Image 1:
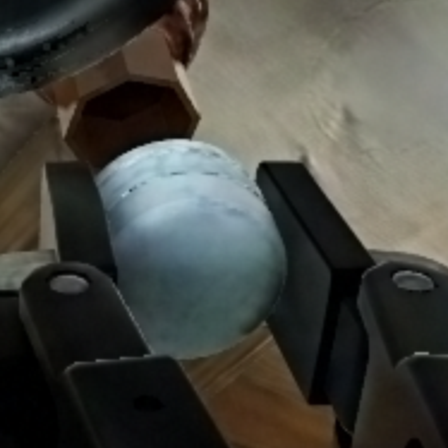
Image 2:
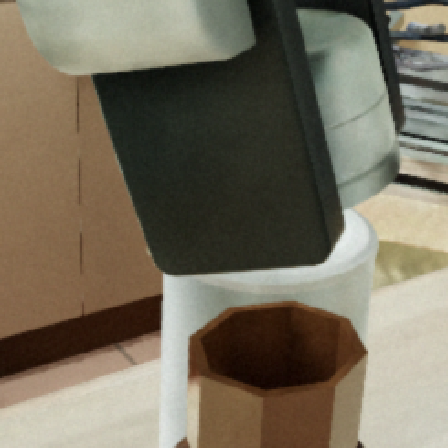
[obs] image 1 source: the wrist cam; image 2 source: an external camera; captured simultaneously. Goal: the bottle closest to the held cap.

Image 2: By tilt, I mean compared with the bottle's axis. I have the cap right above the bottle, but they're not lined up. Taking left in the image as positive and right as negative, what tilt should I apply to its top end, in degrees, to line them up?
-13.8°
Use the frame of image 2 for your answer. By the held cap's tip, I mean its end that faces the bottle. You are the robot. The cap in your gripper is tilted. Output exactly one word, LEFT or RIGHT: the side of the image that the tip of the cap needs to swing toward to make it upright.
LEFT
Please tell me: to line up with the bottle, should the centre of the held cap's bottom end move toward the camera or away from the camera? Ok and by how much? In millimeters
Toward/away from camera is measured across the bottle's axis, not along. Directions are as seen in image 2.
Toward, 1.9 mm
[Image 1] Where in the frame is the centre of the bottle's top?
(131, 128)
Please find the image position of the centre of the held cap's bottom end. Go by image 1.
(168, 220)
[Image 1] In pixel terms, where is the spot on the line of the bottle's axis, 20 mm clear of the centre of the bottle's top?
(152, 204)
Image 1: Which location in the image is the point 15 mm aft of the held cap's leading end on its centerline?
(187, 270)
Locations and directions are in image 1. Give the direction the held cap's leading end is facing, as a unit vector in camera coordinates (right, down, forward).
[-0.04, -0.48, 0.88]
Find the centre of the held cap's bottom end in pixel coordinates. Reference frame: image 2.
(291, 180)
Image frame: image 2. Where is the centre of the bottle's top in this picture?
(279, 345)
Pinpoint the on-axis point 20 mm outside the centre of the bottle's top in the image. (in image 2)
(288, 217)
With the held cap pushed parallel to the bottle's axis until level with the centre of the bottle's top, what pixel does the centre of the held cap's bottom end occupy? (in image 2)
(279, 337)
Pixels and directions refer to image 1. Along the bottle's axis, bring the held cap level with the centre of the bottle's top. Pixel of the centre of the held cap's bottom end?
(142, 126)
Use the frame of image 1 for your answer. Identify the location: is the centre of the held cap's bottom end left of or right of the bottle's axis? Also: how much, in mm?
Right, 1.9 mm
